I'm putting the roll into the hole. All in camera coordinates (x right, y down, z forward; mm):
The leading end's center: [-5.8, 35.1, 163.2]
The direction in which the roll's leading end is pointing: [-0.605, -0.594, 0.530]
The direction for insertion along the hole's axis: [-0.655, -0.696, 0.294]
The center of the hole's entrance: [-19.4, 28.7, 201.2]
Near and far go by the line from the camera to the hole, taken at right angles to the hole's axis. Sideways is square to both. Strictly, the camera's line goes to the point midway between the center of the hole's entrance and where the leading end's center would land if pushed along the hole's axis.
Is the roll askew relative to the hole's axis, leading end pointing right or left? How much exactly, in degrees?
0.7° right

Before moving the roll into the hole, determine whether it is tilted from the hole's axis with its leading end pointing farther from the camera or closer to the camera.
farther

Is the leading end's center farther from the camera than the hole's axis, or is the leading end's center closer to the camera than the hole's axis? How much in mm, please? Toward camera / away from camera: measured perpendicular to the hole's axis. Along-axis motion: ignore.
32.7 mm closer
